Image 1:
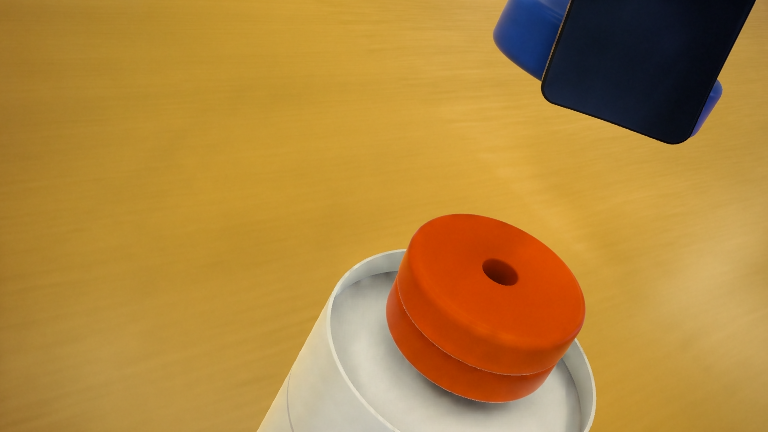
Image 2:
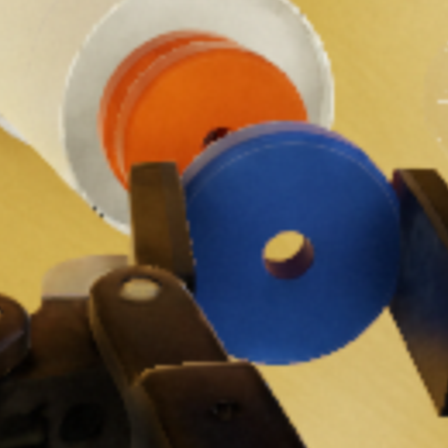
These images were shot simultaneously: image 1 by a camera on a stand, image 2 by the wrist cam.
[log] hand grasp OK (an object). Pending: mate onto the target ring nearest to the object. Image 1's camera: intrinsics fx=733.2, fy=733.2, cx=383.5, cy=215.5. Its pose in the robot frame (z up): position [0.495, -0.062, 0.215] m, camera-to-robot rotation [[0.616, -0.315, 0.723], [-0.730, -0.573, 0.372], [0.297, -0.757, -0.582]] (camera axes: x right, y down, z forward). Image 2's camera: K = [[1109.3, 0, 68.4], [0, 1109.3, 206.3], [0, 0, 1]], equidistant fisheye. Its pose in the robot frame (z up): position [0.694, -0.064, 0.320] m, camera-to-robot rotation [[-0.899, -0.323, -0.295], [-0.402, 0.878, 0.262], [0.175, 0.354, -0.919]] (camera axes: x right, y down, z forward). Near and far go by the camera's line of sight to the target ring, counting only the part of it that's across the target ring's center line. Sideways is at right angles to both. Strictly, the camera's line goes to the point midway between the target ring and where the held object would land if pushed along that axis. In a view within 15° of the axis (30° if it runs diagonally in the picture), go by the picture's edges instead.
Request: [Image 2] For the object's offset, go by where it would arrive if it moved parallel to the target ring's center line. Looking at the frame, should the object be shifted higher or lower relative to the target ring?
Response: Higher
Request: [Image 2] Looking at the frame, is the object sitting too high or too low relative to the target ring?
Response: Too low
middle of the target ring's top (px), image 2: (221, 146)
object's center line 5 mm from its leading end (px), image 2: (283, 245)
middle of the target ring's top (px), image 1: (500, 271)
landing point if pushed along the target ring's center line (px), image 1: (497, 259)
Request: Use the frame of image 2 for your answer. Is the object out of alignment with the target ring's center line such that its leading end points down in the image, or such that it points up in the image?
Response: down
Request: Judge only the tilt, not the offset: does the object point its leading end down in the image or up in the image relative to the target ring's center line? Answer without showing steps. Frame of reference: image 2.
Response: down
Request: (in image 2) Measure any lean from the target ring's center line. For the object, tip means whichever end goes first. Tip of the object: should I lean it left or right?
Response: Left.
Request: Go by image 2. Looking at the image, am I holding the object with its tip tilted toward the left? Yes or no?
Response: No
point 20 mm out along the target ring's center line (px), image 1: (543, 192)
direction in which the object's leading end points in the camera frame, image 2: [0.01, -0.31, 0.95]
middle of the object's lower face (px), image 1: (589, 86)
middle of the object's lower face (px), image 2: (277, 234)
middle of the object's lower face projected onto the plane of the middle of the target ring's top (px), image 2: (204, 154)
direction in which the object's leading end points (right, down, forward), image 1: [-0.38, 0.82, 0.42]
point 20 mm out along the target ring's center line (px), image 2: (255, 182)
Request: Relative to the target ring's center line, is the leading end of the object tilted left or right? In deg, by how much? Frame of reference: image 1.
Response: left, 1.1°
